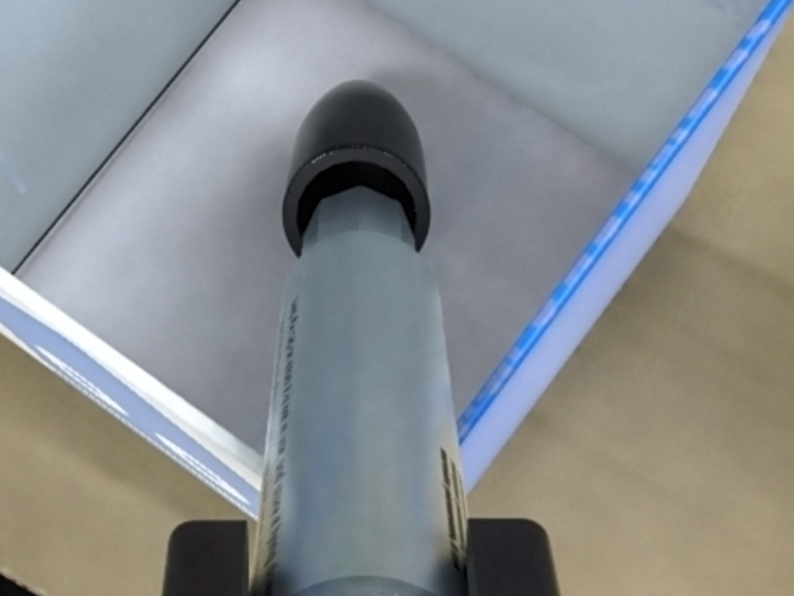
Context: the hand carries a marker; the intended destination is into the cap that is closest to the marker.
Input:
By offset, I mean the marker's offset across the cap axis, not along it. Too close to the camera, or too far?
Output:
Too far.
